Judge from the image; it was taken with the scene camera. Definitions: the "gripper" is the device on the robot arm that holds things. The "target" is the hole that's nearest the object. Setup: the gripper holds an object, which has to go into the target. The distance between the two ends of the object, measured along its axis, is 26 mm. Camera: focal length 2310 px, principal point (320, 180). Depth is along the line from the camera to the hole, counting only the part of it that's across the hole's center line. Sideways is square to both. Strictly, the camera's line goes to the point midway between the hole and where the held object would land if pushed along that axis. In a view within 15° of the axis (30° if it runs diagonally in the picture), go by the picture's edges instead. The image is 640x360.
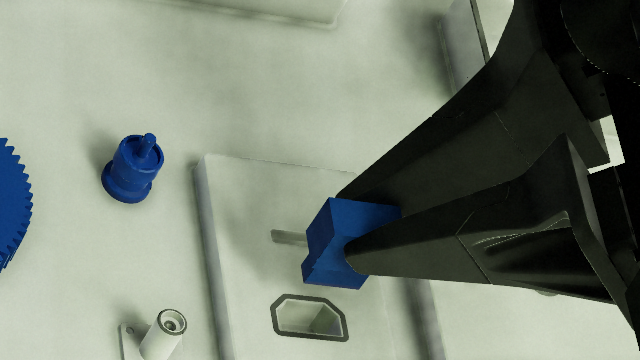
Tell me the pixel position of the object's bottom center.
(329, 274)

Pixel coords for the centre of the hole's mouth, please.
(308, 317)

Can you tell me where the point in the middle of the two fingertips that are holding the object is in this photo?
(347, 240)

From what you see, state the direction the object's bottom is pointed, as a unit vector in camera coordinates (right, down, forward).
[-0.39, 0.58, 0.72]

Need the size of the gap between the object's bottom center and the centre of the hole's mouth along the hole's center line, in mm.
17.7 mm

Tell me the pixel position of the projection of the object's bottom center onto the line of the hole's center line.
(333, 281)

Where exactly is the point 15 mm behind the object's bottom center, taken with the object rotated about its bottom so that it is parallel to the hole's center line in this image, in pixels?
(351, 243)

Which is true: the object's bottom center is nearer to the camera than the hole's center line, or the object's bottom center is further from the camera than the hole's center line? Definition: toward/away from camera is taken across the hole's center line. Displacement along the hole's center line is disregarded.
Further

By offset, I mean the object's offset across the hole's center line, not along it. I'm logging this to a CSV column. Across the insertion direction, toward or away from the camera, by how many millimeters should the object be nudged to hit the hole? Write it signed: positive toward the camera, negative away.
1.3
